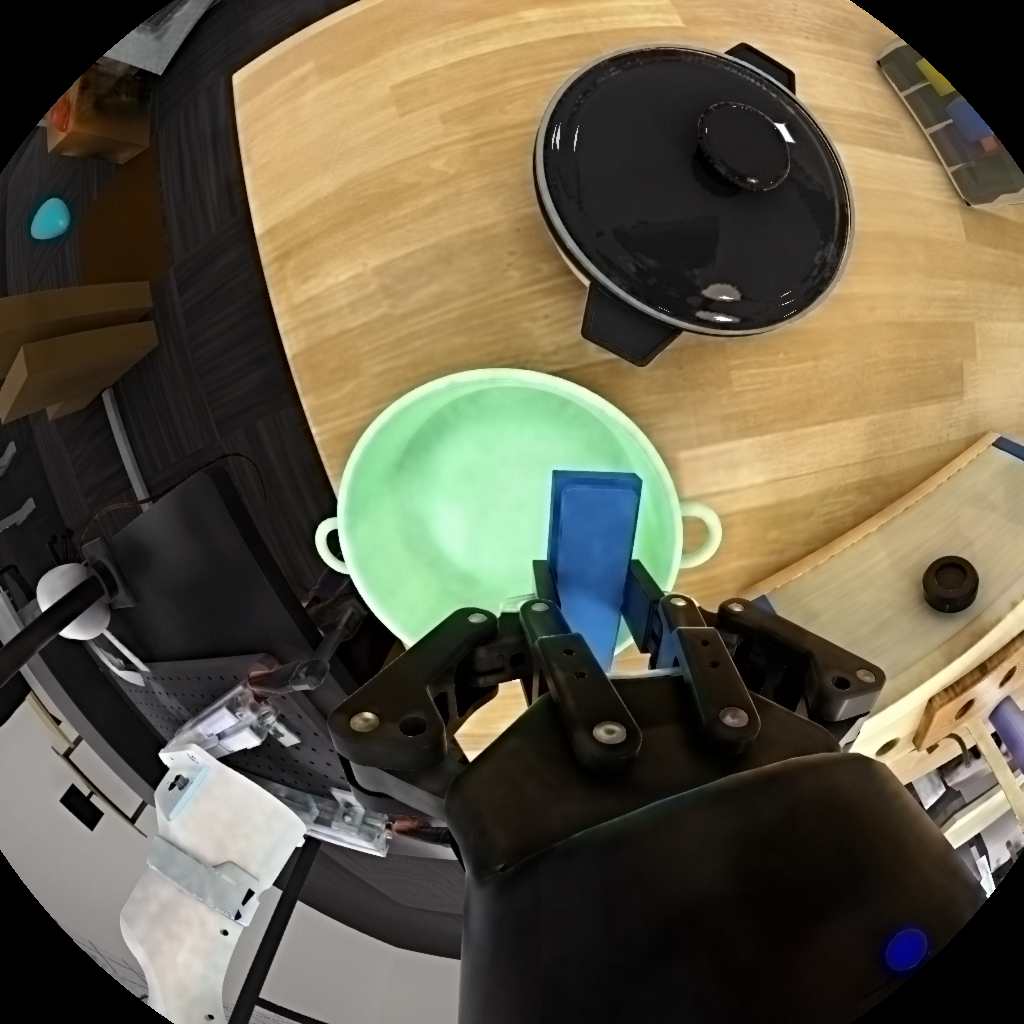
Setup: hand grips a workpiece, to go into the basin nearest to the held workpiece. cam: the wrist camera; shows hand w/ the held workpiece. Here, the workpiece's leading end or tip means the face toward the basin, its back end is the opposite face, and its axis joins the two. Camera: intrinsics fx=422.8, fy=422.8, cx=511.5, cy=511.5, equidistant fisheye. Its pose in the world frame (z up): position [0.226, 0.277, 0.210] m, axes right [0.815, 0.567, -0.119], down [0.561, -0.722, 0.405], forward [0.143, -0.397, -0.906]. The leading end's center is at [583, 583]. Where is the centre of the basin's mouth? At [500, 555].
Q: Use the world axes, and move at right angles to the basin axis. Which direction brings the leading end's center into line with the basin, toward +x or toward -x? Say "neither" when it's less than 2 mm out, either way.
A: -x

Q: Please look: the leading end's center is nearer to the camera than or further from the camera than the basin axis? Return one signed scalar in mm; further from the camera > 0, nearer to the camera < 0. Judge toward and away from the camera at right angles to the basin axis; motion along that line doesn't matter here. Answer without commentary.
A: 4.3

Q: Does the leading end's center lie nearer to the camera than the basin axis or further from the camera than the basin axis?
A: further

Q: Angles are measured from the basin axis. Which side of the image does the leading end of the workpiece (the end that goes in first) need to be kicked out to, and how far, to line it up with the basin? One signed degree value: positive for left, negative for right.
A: -7.4°

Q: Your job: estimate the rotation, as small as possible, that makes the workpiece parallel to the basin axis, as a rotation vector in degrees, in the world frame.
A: [7, -4, 0]

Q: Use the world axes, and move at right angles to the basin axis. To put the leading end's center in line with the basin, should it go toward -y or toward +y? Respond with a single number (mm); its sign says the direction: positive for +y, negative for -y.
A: -14.9

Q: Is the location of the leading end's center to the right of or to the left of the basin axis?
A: right

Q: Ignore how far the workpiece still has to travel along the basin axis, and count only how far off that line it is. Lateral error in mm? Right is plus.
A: 35.8 mm

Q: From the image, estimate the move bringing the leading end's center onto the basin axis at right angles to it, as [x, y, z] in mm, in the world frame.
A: [-32.8, -14.9, 0.0]

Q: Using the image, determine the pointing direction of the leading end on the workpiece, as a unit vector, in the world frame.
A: [-0.08, -0.12, -0.99]

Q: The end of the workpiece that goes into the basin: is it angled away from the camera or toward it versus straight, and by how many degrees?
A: Away from the camera, 3.7°

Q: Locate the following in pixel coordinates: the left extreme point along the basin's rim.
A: [343, 535]

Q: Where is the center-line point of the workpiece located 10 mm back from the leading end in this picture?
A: [587, 596]

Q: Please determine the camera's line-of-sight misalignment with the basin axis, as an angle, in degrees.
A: 31.1 deg

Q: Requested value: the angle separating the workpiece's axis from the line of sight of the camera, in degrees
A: 32.3 deg

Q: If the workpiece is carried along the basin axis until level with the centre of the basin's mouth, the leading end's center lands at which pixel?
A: [582, 573]
